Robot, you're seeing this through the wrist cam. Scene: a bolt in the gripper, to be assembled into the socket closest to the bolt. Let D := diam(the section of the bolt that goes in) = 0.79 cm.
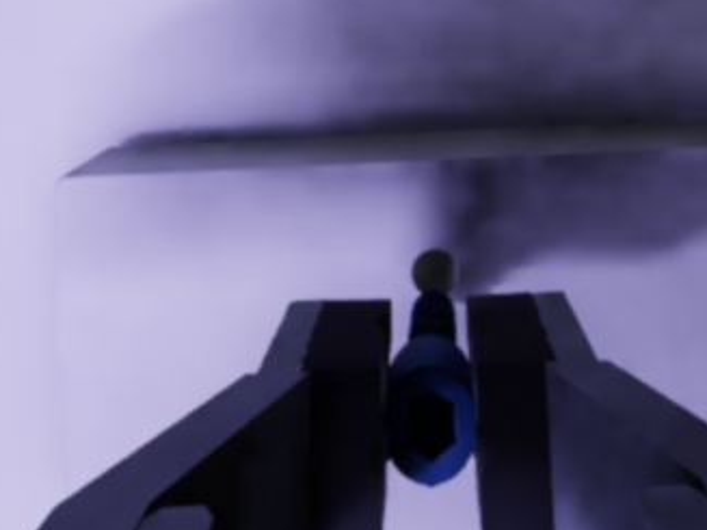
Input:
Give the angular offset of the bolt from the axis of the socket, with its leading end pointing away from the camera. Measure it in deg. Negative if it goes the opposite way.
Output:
+14

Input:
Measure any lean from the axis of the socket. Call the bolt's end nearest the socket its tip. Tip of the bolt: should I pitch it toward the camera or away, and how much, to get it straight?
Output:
Toward, 14°

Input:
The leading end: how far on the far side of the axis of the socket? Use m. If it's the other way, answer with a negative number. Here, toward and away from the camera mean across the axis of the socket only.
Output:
+0.003

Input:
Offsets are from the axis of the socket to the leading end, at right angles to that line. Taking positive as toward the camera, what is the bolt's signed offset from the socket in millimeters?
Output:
-3 mm

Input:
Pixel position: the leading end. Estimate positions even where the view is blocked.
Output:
[433, 314]

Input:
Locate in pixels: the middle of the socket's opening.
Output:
[435, 273]

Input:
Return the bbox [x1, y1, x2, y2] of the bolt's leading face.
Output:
[411, 288, 455, 340]

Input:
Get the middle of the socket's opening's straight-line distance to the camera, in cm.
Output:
11.7 cm

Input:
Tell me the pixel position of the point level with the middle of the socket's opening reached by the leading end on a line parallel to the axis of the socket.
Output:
[434, 291]
